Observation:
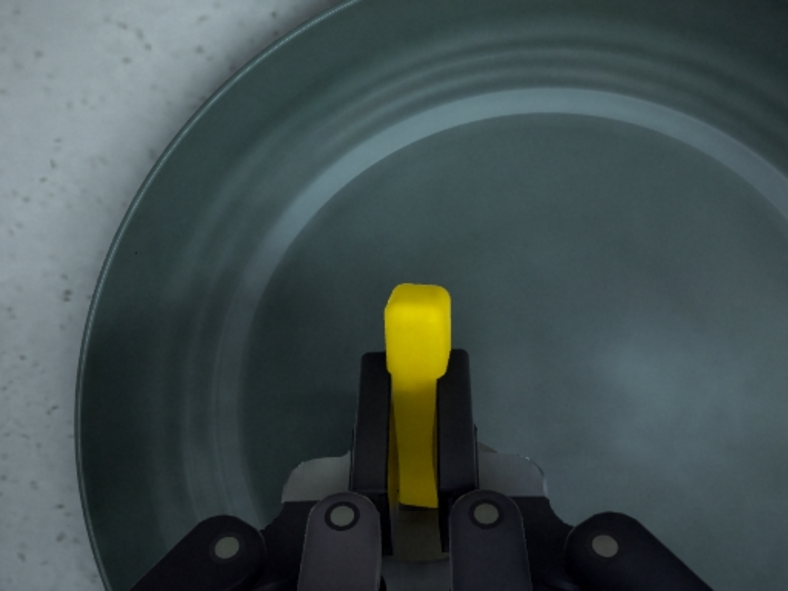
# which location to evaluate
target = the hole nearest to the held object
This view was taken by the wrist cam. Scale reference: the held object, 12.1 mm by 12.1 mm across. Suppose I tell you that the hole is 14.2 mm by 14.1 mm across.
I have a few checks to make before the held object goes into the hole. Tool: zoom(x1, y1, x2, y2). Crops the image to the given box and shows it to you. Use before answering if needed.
zoom(280, 311, 560, 591)
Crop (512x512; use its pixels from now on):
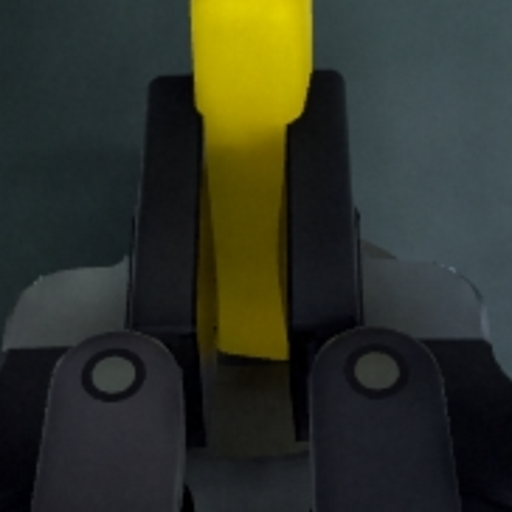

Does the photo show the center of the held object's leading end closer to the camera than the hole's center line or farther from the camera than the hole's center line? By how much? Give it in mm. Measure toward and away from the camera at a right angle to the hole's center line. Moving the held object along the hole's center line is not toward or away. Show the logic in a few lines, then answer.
Leading end at (261, 331), hole at (260, 327)
Gap along the axis ≈ 2.4 mm
Pushed straight in, it lands at (263, 346)
Its miss has a component of 19.3 px closer to the camera
Scale that way ≈ 5.15 px/mm
Offset = 19.3 / 5.15 = 3.7 mm
Final answer: Closer, 3.7 mm

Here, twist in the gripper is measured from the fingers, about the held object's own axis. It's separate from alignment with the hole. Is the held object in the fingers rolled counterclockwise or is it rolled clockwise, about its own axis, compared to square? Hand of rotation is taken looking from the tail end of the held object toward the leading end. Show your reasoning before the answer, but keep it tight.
Across its leading end, its midline runs from (217, 326) to (306, 337)
Square in the fingers, that would run from (216, 332) to (306, 331)
So it's rolled about 10° clockwise
Final answer: Clockwise

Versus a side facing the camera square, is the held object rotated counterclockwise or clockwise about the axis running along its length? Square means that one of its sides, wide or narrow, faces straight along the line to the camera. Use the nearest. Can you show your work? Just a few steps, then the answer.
Across its leading end, its midline runs from (217, 326) to (306, 337)
Square to the camera, that would run from (216, 332) to (306, 330)
So it's rolled about 11° clockwise
Final answer: Clockwise

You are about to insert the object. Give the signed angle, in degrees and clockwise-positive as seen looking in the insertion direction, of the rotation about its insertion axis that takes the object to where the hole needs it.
-9°

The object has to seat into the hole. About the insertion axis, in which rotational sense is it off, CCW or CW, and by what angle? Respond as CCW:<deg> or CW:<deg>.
CW:9

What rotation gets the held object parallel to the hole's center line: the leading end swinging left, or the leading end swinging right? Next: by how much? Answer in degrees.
Right, 3 deg

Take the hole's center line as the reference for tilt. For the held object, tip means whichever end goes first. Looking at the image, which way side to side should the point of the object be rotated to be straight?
Right

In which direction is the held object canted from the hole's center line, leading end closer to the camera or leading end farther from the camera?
Farther

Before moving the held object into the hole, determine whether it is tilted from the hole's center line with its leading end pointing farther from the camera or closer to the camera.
Farther
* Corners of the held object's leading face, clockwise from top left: (226, 295), (312, 305), (299, 370), (208, 359)
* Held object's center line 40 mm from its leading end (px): (253, 68)
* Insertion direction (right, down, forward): [0.10, 0.90, 0.42]
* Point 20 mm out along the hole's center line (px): (246, 198)
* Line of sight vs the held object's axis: 45 deg
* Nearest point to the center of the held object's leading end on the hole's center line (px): (259, 312)
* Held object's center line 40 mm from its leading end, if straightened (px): (231, 53)
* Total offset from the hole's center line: 3.7 mm
